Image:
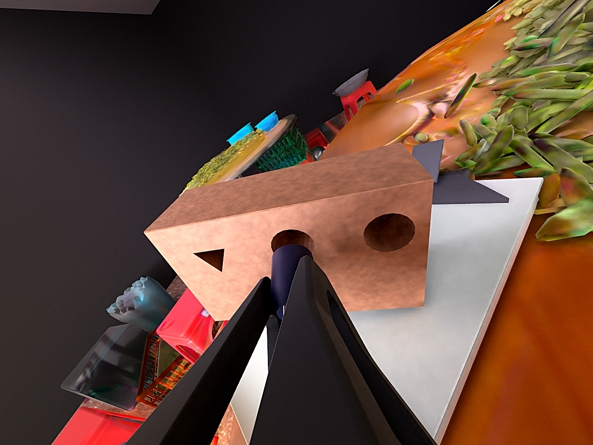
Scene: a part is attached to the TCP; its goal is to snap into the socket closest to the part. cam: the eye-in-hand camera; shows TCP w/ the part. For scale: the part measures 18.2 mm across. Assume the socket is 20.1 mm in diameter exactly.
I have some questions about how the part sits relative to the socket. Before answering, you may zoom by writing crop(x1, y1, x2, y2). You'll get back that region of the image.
crop(250, 200, 350, 300)
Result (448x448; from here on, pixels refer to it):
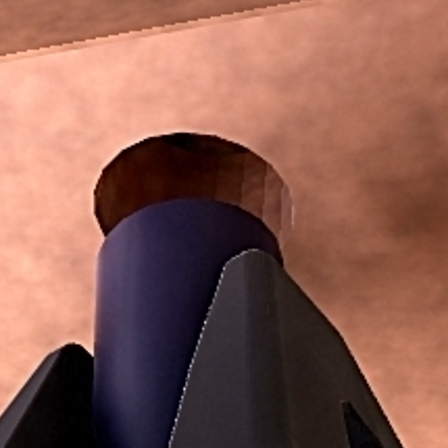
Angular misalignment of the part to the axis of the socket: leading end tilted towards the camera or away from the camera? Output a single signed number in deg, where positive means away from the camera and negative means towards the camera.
1
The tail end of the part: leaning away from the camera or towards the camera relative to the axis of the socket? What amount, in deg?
towards, 1°
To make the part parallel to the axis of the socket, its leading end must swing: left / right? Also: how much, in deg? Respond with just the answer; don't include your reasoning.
right, 8°
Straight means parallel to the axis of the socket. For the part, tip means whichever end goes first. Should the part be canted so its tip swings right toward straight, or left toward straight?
Right
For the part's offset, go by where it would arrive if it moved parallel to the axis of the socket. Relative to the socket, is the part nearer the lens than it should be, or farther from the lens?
Farther
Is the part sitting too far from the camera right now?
Yes
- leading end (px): [189, 268]
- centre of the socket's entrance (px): [193, 212]
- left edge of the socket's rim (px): [93, 197]
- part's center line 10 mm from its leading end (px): [194, 346]
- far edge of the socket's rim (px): [182, 282]
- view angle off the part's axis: 45°
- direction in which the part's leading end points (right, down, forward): [-0.06, -0.59, 0.81]
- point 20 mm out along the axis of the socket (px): [168, 370]
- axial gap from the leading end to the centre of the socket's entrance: 4.8 mm
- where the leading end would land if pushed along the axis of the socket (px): [194, 234]
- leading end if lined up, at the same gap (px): [188, 245]
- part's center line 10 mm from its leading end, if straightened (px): [177, 346]
